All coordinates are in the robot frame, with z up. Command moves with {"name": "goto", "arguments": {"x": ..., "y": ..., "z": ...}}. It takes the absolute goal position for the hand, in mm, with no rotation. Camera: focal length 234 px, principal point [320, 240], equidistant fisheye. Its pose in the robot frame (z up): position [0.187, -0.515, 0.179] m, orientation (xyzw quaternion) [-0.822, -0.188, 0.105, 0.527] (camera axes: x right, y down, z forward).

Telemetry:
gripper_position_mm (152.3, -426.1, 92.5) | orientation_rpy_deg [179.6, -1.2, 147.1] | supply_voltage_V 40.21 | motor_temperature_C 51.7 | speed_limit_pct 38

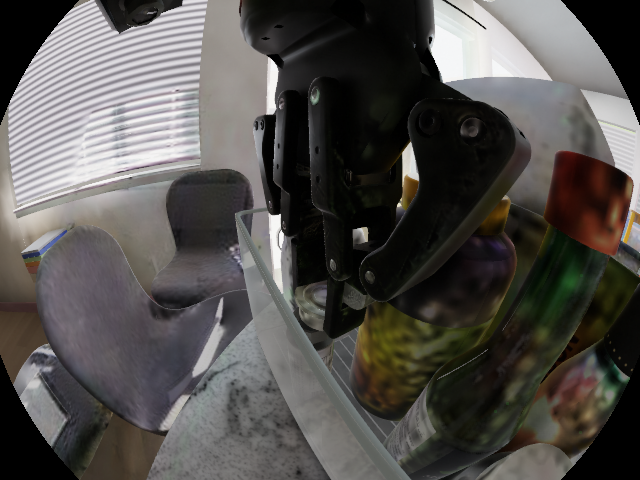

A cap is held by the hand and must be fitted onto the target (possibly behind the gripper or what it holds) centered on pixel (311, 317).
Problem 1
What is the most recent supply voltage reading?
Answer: 40.21 V
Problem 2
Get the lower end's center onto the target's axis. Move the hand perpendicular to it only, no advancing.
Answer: {"name": "goto", "arguments": {"x": 145.9, "y": -429.8, "z": 92.5}}
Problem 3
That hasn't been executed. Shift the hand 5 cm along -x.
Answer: {"name": "goto", "arguments": {"x": 102.3, "y": -426.1, "z": 92.5}}
